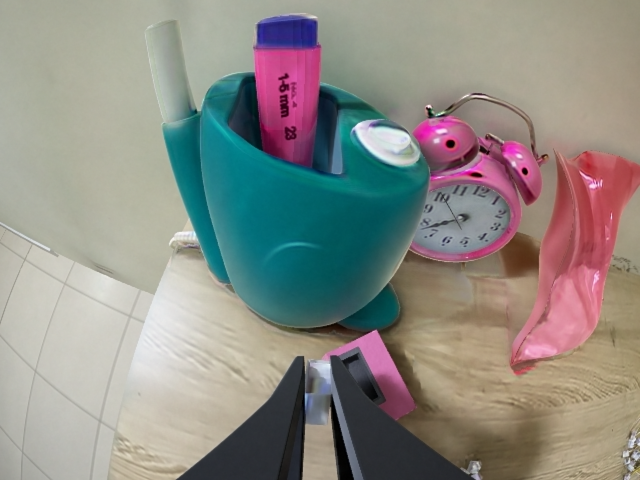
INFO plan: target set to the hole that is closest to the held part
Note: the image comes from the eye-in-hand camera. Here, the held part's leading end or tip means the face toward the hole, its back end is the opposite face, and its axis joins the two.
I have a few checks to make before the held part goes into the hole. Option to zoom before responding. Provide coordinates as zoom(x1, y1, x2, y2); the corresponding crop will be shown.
zoom(220, 290, 410, 480)
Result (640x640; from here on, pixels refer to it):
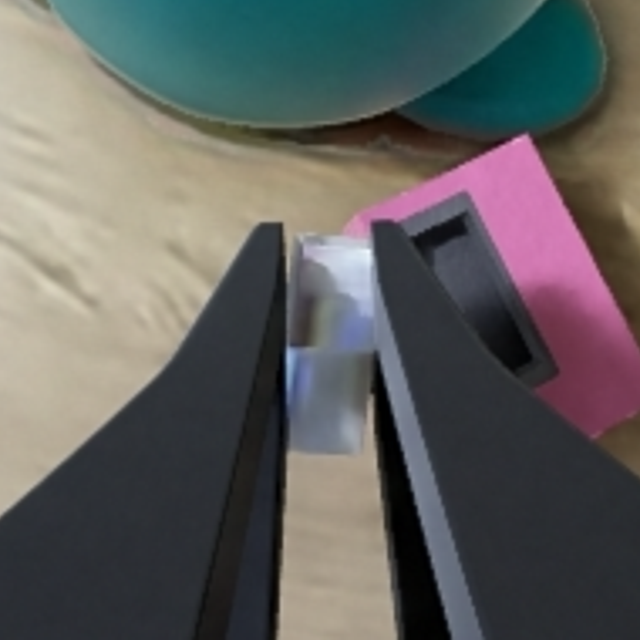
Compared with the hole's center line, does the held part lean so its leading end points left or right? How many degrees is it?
Left, 5 degrees
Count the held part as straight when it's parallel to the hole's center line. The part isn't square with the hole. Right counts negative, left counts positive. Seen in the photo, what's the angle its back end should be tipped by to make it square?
5°
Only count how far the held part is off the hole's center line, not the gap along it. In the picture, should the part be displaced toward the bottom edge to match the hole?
No
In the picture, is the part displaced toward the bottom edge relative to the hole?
Yes
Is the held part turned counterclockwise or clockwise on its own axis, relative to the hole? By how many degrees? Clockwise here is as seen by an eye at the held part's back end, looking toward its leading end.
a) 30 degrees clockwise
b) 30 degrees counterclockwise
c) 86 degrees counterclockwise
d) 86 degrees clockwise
a
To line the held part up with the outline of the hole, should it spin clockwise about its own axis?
No
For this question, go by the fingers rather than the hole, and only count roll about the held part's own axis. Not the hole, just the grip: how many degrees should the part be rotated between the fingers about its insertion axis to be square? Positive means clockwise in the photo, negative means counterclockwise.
-8°
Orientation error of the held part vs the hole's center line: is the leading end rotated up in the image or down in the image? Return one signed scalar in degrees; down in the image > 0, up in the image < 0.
-17
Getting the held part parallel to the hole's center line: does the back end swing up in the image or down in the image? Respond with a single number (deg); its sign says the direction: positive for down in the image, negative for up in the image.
-17
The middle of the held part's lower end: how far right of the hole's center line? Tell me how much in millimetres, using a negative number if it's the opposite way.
-24.4
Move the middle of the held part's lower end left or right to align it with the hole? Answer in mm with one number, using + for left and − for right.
-24.4
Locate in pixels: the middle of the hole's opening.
(474, 302)
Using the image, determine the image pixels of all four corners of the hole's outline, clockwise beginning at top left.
(403, 240), (468, 209), (545, 361), (480, 395)
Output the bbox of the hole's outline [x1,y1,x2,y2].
[403, 209, 545, 395]
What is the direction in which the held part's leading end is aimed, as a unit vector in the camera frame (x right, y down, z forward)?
[-0.16, 0.22, 0.96]
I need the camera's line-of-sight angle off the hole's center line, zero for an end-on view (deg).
12 degrees
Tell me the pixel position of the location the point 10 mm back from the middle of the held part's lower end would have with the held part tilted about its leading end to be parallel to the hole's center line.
(328, 339)
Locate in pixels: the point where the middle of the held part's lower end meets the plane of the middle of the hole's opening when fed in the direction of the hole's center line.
(311, 333)
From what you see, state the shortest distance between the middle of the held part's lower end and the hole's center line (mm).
24.8 mm
